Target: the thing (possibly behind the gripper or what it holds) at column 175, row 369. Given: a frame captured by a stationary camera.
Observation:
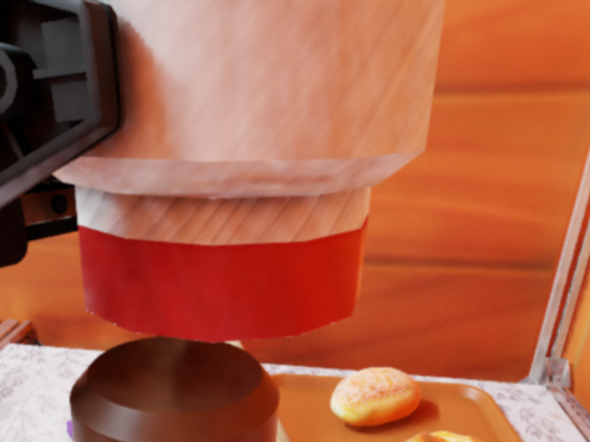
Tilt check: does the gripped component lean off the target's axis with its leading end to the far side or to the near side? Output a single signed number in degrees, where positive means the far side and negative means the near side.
-1
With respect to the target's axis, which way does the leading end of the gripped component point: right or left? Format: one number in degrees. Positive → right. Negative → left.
1
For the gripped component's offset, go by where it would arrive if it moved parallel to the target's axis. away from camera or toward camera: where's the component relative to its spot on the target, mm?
away from camera, 2 mm
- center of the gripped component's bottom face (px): x=220, y=291
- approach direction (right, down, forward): [-0.02, 0.91, 0.42]
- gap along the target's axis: 17 mm
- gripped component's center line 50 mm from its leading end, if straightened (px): x=226, y=19
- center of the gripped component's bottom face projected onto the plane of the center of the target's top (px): x=218, y=365
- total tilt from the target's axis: 1°
